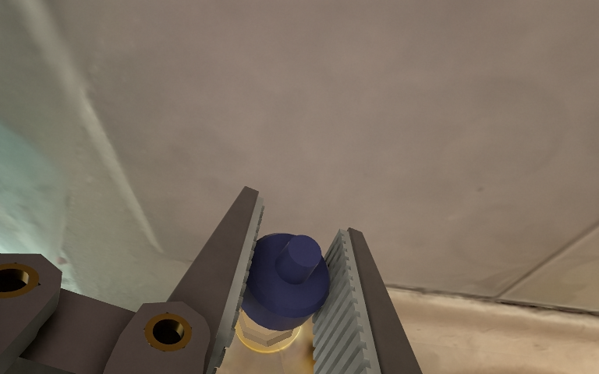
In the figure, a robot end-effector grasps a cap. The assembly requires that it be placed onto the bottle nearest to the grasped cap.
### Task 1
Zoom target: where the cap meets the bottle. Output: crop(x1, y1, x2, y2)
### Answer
crop(200, 200, 350, 350)
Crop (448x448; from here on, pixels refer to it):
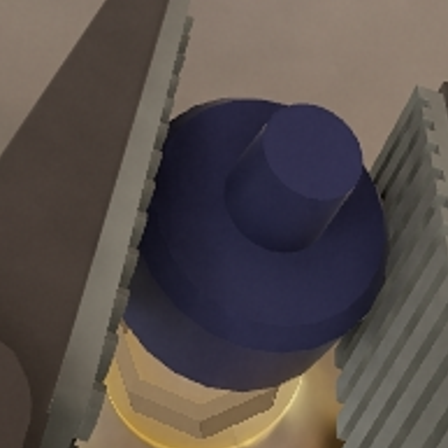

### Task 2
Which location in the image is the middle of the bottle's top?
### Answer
(203, 316)

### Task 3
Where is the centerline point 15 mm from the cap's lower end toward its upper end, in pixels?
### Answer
(284, 189)

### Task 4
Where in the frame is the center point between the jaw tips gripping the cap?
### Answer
(269, 134)

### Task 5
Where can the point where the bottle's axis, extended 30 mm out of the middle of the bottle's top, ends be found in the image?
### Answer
(199, 181)

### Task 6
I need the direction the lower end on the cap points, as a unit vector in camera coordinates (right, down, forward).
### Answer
[-0.35, 0.62, 0.70]

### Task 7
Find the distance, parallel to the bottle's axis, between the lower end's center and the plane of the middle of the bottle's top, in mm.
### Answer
6.4 mm

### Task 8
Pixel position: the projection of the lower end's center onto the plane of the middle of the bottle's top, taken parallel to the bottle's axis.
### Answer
(231, 284)

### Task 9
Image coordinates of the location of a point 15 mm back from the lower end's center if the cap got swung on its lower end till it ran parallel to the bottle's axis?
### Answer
(233, 192)

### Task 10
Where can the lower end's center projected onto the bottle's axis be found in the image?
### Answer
(203, 293)

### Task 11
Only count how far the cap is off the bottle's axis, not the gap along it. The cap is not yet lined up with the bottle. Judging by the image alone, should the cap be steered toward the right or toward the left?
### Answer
Toward the left

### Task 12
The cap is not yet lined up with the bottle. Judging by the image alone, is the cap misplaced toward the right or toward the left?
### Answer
Toward the right

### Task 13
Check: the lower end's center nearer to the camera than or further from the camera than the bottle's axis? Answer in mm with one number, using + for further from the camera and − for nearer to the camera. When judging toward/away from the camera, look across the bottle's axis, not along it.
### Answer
3.2

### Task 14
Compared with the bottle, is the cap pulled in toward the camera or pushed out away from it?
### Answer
Pushed out

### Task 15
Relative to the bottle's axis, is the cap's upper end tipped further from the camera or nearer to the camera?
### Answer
Further
